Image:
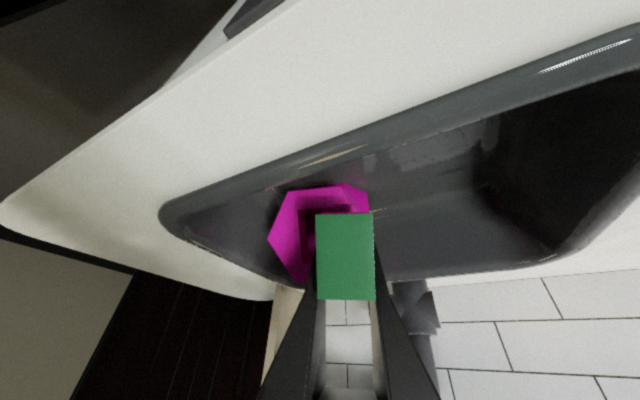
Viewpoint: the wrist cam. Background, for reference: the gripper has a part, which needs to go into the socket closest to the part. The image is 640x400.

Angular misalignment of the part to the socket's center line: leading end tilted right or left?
Left

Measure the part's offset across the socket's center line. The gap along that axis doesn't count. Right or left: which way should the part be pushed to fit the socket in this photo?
It should be pushed to the left.

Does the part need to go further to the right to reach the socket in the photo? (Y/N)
N

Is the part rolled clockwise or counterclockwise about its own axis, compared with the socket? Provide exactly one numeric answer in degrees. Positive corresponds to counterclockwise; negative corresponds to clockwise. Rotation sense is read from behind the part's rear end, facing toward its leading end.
-4

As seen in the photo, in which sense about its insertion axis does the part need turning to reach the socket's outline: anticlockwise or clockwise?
anticlockwise
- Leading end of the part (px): (345, 243)
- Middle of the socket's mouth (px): (317, 235)
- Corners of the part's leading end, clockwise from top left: (323, 212), (366, 211), (368, 275), (325, 275)
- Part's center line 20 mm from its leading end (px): (345, 249)
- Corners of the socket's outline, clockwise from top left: (297, 210), (333, 206), (338, 261), (302, 263)
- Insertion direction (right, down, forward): [0.18, 0.02, 0.98]
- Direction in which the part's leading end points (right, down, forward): [0.13, 0.03, 0.99]
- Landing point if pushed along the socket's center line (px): (347, 238)
